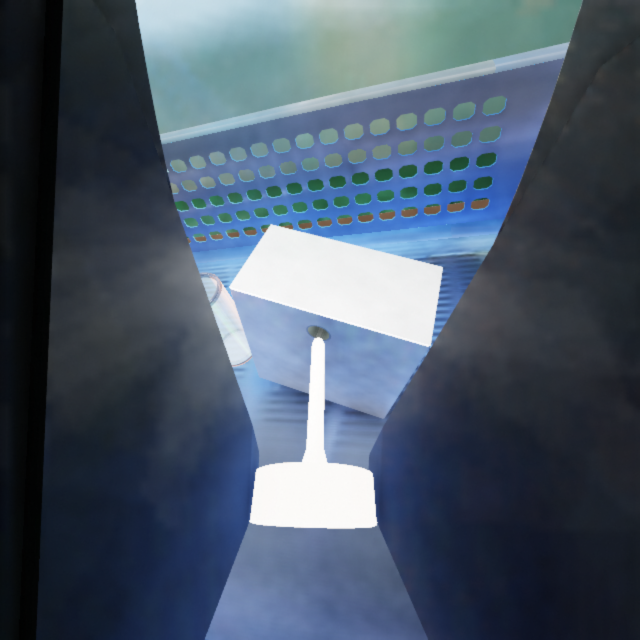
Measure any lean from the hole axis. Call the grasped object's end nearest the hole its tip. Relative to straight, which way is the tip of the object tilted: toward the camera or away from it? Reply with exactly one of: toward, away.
away
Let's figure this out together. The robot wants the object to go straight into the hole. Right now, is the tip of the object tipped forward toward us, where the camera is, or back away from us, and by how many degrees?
Back away from us, 4 degrees.
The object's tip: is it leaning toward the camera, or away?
away
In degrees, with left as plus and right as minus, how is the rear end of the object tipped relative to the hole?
-17°
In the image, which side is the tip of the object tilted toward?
Left
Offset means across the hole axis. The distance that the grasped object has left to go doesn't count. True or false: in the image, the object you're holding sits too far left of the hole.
False
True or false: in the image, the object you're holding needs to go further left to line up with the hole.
True
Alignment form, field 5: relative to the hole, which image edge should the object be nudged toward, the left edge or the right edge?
Left edge
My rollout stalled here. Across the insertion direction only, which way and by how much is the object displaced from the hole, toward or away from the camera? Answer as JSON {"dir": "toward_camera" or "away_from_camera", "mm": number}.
{"dir": "away_from_camera", "mm": 3.5}
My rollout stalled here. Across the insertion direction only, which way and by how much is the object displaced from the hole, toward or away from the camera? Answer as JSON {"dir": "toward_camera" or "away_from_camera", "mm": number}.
{"dir": "away_from_camera", "mm": 3.5}
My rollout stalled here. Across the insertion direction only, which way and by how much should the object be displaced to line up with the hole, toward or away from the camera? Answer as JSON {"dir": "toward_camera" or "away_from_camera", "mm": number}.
{"dir": "toward_camera", "mm": 3.5}
